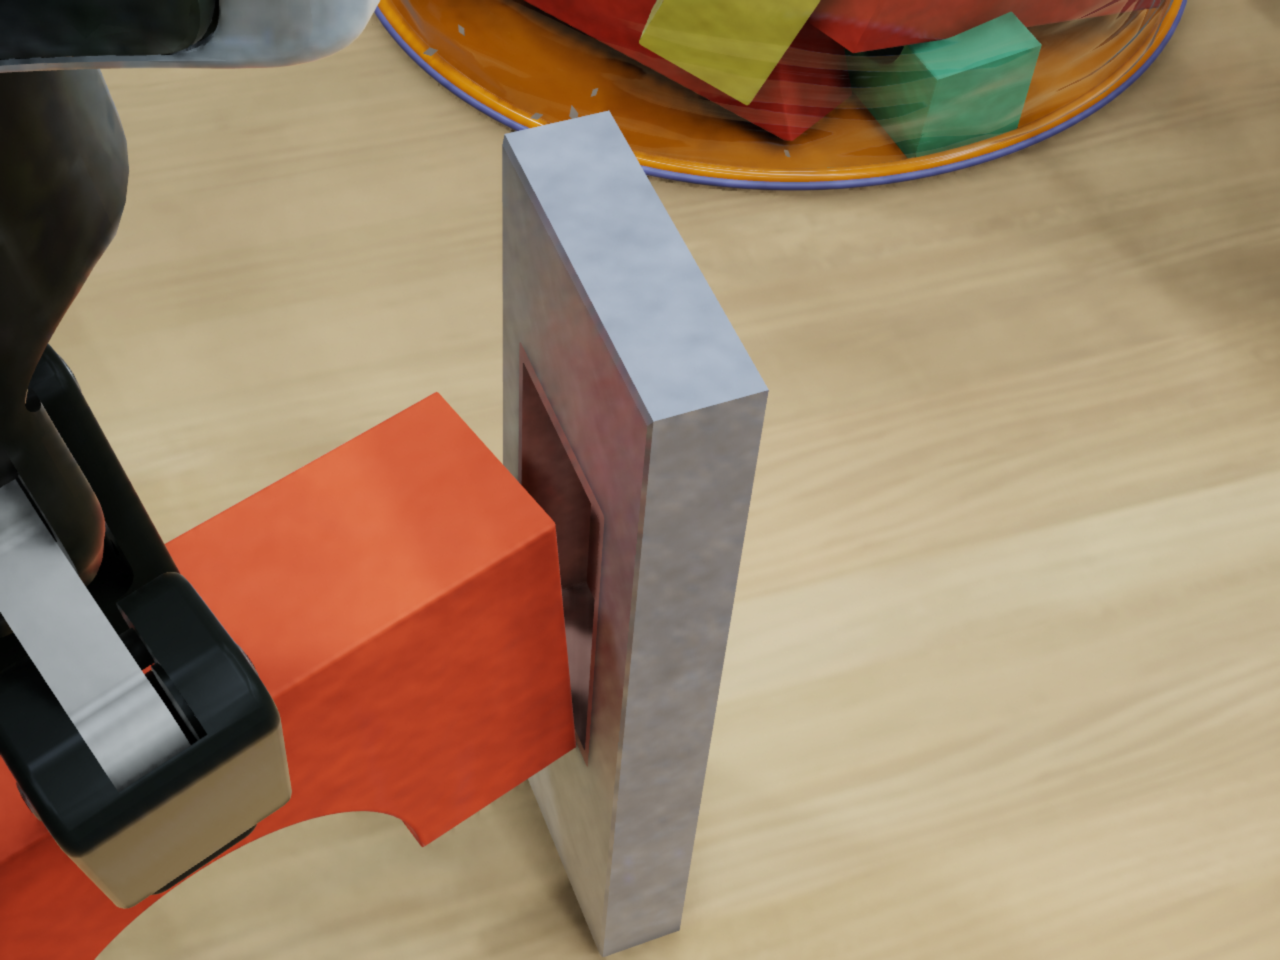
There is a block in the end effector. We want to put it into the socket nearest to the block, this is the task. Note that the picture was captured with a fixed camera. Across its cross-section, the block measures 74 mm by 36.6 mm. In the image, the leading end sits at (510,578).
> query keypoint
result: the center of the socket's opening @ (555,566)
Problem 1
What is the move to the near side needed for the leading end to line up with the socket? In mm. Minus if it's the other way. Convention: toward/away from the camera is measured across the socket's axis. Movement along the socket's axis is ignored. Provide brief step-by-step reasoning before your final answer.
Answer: Leading end at (510,578), socket at (555,566)
Gap along the axis ≈ 8.8 mm
Pushed straight in, it lands at (555,565)
Its miss has a component of 0.4 px to the near side
Scale that way ≈ 1.18 px/mm
Offset = 0.4 / 1.18 = 0.3 mm
Answer: -0.3

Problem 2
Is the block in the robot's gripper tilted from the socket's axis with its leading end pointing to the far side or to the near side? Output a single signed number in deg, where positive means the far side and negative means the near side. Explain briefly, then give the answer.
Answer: If it were straight, the block would be seen about 79° from end-on
It's seen about 74° from end-on
Its rear end leans 79 - 74 = 5° to the near side, so its leading end points to the far side
Answer: 5

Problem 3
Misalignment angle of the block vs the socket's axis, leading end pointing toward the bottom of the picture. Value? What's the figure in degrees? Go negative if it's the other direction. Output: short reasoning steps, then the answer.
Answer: Leading end at (510,578)
50 mm back along its center line: (275,722)
If it were straight, that would be at (244,656)
The difference has a component of 71.8 px toward the bottom of the picture
At about 5.69 px/mm, that's 71.8 / 5.69 = 12.6 mm
Its rear end leans asin(12.6 / 50) = 15° that way, so its leading end points toward the top of the picture
Answer: -15

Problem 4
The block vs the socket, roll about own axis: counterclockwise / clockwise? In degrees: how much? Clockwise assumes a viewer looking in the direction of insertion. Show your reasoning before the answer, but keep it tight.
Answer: Across its leading end, its midline runs from (456,515) to (568,645)
Matched to the socket, that would run from (456,514) to (568,647)
So it's rolled about 1° counterclockwise
Answer: 1° counterclockwise

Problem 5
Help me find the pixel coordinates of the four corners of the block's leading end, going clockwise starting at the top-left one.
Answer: (435,389), (557,525), (577,747), (473,622)

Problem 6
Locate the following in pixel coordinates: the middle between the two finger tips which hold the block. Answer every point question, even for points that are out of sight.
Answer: (141,774)

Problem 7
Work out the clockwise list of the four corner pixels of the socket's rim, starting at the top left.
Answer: (522,360), (599,521), (584,751), (520,602)

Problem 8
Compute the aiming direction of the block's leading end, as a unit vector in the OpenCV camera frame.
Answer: [0.80, -0.49, 0.35]
